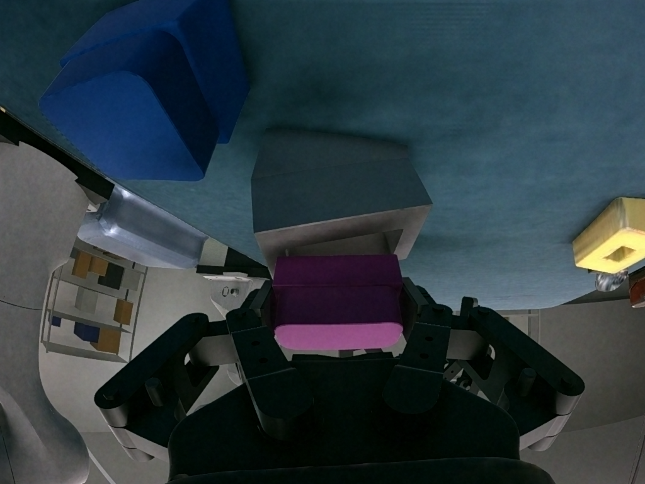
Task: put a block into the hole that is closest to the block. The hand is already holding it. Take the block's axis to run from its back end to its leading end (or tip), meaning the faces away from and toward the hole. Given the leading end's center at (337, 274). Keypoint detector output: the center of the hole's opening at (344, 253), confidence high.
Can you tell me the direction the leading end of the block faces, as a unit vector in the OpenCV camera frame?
[0.01, -0.71, 0.71]
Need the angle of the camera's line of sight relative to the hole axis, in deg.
63°
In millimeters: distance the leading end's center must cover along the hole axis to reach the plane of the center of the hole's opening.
10.4 mm
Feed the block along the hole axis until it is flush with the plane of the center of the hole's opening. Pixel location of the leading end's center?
(333, 257)
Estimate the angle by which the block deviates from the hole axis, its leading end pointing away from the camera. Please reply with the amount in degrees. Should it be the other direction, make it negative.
+16
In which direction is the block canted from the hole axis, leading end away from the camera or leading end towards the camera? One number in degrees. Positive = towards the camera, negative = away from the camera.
-16
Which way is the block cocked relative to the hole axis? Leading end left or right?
right
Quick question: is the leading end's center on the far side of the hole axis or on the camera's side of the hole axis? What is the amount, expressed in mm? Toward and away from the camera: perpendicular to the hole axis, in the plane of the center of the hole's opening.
far side, 1.0 mm
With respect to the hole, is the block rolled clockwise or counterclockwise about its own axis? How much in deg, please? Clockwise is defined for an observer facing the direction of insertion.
0°
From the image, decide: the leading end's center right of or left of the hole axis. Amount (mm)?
left, 6.9 mm
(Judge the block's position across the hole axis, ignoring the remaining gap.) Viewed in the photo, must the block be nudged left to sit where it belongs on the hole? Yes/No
No
